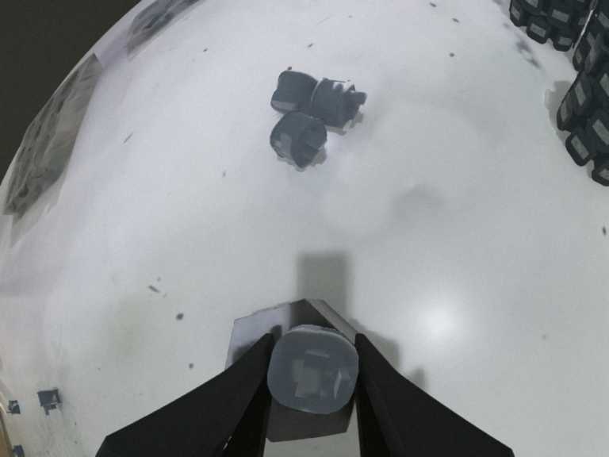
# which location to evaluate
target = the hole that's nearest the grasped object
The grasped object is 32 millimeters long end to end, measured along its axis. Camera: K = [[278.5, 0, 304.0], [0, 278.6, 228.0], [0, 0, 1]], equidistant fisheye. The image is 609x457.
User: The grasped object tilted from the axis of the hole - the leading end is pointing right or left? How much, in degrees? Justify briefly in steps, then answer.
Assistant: Leading end at (314, 361)
30 mm back along its center line: (311, 381)
If it were straight, that would be at (289, 378)
The difference has a component of 21.0 px right
At about 3.02 px/mm, that's 21.0 / 3.02 = 7.0 mm
Its tail end leans asin(7.0 / 30) = 13° that way, so its leading end points left
=> 13° left

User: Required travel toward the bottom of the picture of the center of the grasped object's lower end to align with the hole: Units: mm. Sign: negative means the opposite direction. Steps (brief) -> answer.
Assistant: Leading end at (314, 361), hole at (286, 377)
Gap along the axis ≈ 8.3 mm
Pushed straight in, it lands at (319, 358)
Its miss has a component of 21.2 px toward the top of the picture
Scale that way ≈ 2.06 px/mm
Offset = 21.2 / 2.06 = 10.3 mm
=> 10.3
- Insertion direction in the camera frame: [0.30, 0.26, 0.92]
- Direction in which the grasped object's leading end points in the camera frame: [0.07, 0.25, 0.96]
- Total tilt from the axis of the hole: 13°
